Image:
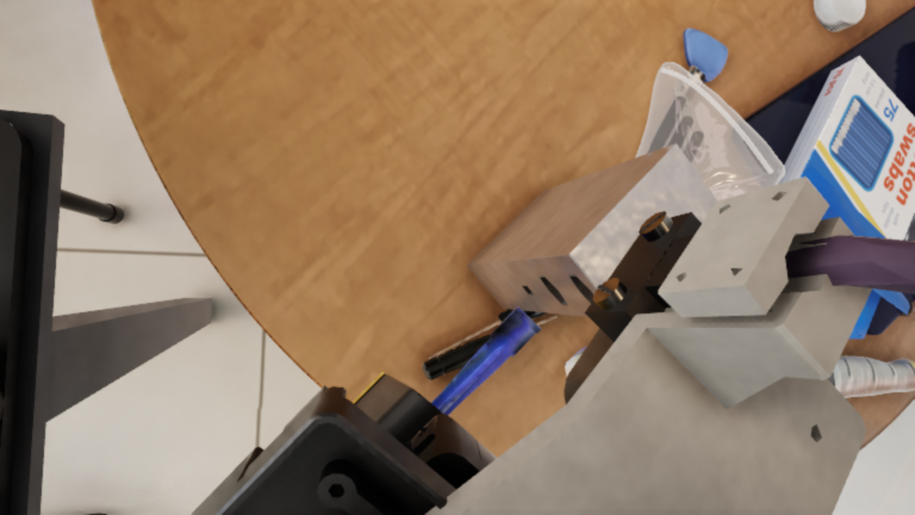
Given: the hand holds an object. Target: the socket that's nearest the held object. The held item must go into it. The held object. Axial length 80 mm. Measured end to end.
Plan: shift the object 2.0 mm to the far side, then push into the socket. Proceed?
Not yet. Tilt the object's back end 17° to the near side, pivoting on its leading end. Then make that move, and slide it straight in.
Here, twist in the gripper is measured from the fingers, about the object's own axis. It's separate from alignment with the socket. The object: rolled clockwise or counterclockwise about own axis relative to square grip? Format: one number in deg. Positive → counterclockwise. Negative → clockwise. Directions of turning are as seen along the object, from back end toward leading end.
+1
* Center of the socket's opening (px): (553, 290)
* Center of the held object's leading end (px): (529, 317)
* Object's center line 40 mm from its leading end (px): (449, 400)
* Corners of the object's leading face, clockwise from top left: (517, 305), (539, 327), (542, 329), (519, 307)
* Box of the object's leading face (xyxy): [517, 305, 542, 329]
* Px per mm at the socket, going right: 2.9
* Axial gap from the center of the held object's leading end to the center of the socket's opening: 13.9 mm
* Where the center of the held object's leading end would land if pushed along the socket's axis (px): (555, 290)
